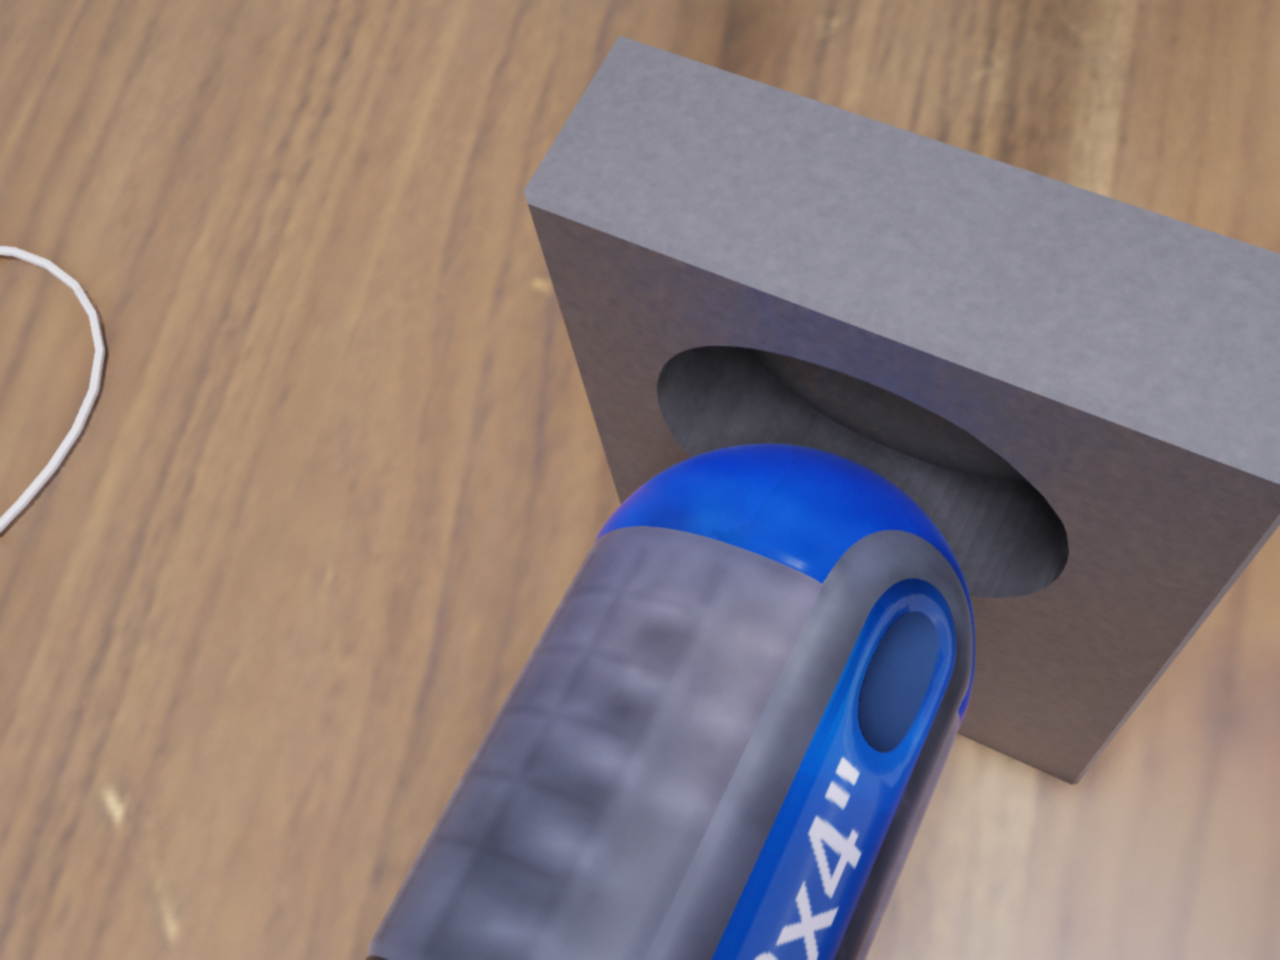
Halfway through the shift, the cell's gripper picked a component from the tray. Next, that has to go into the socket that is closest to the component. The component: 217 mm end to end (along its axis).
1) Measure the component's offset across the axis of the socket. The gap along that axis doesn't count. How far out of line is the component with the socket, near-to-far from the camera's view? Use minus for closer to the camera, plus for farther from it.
+2.0 mm

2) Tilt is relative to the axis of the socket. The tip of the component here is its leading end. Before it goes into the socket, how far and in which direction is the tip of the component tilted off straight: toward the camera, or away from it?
7° away from the camera

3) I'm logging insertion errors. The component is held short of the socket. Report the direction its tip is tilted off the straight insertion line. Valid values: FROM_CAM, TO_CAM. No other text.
FROM_CAM
